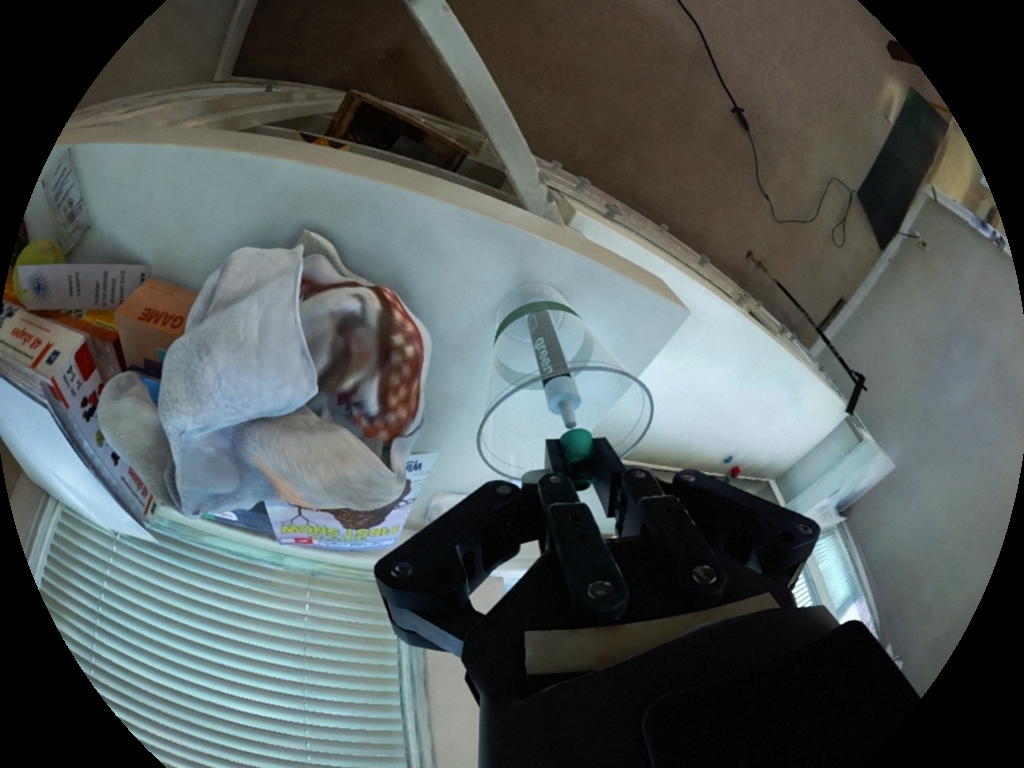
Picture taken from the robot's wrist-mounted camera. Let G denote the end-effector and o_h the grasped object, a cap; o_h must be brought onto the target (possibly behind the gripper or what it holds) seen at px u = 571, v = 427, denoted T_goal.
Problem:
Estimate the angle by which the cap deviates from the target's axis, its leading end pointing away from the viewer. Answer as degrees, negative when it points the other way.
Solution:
8
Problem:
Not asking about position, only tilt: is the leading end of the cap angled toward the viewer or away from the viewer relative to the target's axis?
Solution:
Away
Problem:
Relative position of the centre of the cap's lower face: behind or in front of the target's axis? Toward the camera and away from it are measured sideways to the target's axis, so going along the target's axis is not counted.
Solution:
Behind
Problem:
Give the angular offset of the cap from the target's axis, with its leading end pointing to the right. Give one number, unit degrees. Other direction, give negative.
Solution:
7
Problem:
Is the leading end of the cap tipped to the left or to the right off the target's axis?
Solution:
Right
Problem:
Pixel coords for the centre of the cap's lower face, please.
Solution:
(575, 439)
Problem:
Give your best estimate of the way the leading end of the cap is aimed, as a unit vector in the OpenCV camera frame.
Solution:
[0.03, -0.62, 0.78]
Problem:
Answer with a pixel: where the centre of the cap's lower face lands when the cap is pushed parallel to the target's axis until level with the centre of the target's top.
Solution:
(572, 432)
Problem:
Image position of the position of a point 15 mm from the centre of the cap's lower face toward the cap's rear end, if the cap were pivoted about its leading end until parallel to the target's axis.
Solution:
(582, 465)
